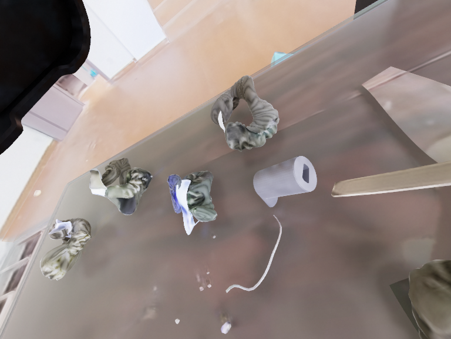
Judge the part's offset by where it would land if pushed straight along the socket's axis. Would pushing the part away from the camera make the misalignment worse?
No
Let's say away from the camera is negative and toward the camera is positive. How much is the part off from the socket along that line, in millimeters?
+3 mm
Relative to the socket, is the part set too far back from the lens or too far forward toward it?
Too far forward toward the lens, 3 mm.
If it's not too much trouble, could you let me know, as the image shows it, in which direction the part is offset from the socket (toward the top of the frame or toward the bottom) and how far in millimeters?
Toward the bottom of the frame, 9 mm
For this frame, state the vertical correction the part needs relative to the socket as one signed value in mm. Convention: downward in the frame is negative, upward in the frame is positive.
+9 mm
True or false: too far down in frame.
True
